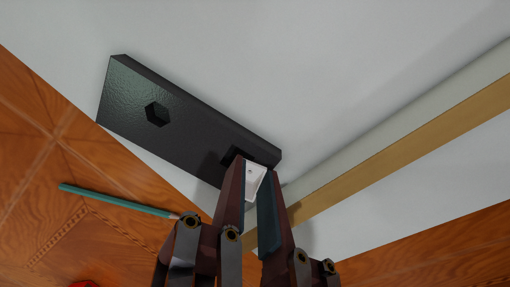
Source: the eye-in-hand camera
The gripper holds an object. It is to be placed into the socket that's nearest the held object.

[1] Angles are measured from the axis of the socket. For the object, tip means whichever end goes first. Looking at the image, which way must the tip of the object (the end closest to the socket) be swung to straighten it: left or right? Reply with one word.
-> right

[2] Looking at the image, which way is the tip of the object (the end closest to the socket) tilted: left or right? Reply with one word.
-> left

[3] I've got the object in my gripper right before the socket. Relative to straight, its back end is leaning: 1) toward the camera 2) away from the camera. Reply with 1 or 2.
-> 2

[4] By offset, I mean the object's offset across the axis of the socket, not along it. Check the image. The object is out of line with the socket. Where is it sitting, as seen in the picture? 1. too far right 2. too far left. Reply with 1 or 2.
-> 1

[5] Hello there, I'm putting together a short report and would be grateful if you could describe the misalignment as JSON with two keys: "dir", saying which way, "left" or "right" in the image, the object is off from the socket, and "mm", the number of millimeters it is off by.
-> {"dir": "right", "mm": 12}

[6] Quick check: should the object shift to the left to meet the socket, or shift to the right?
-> It should shift to the left.

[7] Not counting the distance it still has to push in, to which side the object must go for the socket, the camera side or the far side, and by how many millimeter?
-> To the camera side, 2 mm.

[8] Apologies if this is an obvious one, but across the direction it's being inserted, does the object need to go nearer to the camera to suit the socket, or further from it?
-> nearer

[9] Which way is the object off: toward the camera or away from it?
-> Away from the camera, 2 mm.
